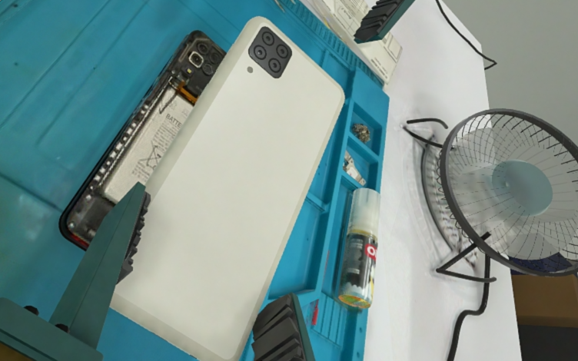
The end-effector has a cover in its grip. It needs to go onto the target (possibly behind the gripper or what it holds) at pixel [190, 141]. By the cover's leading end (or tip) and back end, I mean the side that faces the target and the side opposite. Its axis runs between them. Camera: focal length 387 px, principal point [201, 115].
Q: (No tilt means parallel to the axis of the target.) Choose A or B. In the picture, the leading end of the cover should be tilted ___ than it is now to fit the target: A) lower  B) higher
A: A
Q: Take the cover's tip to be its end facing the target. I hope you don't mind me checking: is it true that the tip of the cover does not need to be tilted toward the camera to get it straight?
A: No
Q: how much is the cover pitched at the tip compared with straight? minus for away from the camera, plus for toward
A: -9.2°
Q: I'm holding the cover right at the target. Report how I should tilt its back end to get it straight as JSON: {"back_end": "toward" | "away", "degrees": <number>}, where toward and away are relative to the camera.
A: {"back_end": "away", "degrees": 9.2}
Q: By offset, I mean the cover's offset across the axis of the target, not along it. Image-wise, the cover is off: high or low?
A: Low
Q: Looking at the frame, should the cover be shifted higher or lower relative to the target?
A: Higher
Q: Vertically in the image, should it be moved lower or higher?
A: Higher
